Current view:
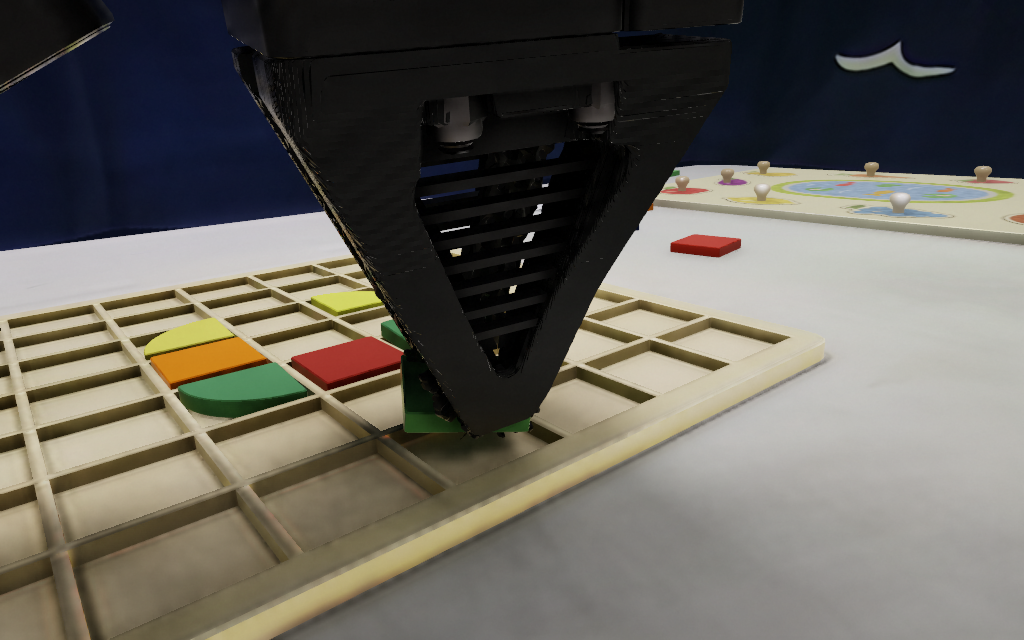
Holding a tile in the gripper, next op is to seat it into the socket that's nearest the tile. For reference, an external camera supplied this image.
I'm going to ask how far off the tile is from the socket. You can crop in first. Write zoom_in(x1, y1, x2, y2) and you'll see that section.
zoom_in(320, 290, 620, 590)
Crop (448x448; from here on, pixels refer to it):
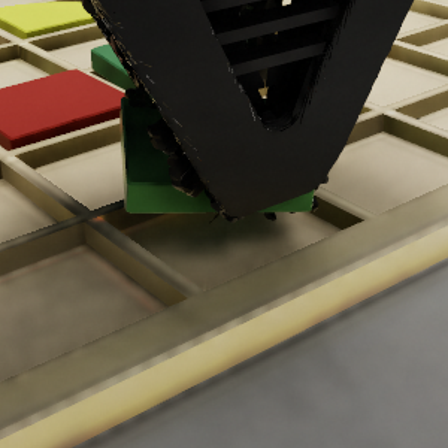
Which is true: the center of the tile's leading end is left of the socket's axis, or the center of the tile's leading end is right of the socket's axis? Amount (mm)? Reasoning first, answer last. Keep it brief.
Bottom at (210, 164), socket at (230, 218)
Gap along the axis ≈ 5.6 mm
Pushed straight in, it lands at (212, 198)
Its miss has a component of 16.0 px left
Scale that way ≈ 6.81 px/mm
Offset = 16.0 / 6.81 = 2.3 mm
Answer: left, 2.3 mm
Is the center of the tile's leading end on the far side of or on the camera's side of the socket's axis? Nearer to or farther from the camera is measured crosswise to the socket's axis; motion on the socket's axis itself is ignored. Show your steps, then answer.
Bottom at (210, 164), socket at (230, 218)
Gap along the axis ≈ 5.6 mm
Pushed straight in, it lands at (212, 198)
Its miss has a component of 21.3 px away from the camera
Scale that way ≈ 3.14 px/mm
Offset = 21.3 / 3.14 = 6.8 mm
Answer: far side
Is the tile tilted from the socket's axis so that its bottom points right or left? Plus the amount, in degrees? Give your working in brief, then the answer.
Bottom at (210, 164)
10 mm back along its center line: (215, 105)
If it were straight, that would be at (205, 102)
The difference has a component of 10.1 px right
At about 6.91 px/mm, that's 10.1 / 6.91 = 1.5 mm
Its top leans asin(1.5 / 10) = 9° that way, so its bottom points left
Answer: left, 9°
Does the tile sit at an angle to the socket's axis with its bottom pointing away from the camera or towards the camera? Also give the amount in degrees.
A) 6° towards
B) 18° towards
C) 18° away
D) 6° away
D
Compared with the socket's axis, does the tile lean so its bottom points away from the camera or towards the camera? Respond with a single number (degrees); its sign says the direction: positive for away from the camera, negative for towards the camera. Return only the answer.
6
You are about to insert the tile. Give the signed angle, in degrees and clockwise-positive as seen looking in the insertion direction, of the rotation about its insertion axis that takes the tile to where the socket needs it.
-28°
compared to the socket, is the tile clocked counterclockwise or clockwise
clockwise
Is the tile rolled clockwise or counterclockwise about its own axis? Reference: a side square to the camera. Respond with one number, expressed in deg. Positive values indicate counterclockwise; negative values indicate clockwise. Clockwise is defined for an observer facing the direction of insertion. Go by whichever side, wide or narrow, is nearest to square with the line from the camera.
9
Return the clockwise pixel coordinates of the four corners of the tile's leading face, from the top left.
(119, 122), (280, 124), (312, 213), (125, 214)
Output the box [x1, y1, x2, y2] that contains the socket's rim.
[98, 161, 366, 293]
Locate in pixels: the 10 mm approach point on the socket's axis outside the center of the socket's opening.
(225, 155)
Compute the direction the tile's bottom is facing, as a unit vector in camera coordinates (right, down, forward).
[-0.11, 0.91, 0.39]
